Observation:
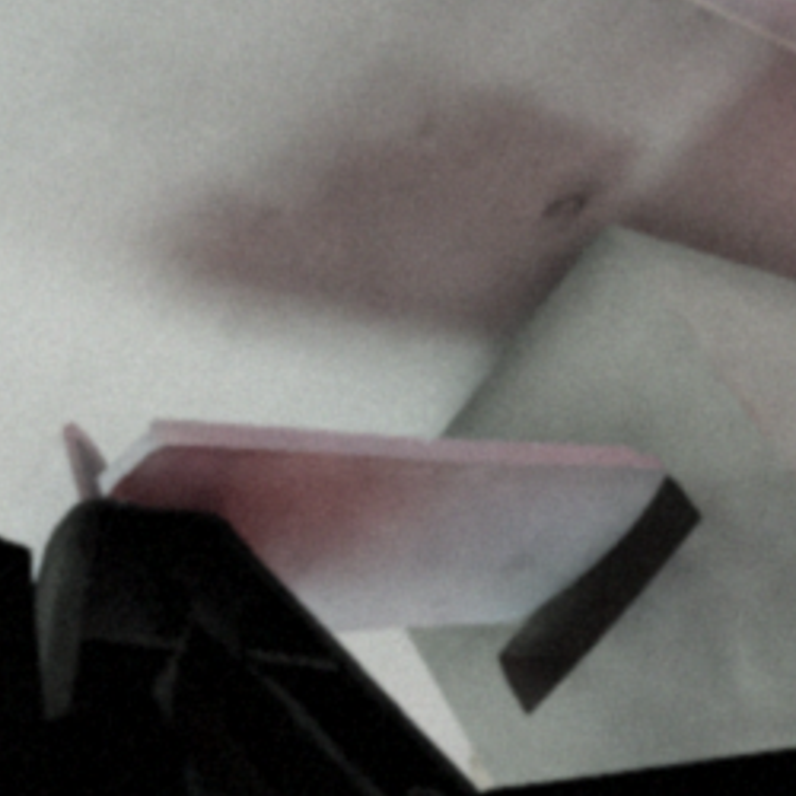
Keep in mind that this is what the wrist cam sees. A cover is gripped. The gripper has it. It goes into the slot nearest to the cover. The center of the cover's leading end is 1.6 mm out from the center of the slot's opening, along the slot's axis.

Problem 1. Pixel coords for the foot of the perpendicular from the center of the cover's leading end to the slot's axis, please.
(584,592)

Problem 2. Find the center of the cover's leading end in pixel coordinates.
(604,539)

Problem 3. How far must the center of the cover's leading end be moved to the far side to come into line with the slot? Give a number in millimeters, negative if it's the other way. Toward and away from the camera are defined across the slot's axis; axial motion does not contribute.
2

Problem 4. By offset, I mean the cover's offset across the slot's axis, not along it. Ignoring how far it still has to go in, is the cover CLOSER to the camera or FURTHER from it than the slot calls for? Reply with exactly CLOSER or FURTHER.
CLOSER

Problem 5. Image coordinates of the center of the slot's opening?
(595,593)

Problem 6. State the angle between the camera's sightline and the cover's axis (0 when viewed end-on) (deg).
41.1°

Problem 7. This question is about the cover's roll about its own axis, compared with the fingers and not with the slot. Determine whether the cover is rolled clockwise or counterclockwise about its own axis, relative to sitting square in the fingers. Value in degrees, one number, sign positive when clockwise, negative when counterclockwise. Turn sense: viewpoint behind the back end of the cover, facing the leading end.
4.7

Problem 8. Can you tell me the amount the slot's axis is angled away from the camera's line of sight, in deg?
40.4°

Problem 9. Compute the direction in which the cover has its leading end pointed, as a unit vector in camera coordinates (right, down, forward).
[0.63, 0.09, 0.77]

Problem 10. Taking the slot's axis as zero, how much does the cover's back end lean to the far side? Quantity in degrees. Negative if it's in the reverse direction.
0.7

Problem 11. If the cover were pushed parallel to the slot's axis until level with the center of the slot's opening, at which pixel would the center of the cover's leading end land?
(615,541)

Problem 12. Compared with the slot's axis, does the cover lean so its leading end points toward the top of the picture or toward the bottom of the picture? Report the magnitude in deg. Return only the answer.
up, 3.7°

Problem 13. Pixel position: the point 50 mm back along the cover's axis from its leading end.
(190,536)

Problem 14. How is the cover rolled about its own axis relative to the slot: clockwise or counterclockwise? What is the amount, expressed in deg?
clockwise, 6.4°

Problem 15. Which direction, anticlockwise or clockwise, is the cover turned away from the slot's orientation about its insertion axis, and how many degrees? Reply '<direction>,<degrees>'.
clockwise,6.4

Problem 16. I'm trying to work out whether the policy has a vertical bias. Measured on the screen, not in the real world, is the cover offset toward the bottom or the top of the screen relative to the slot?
Top
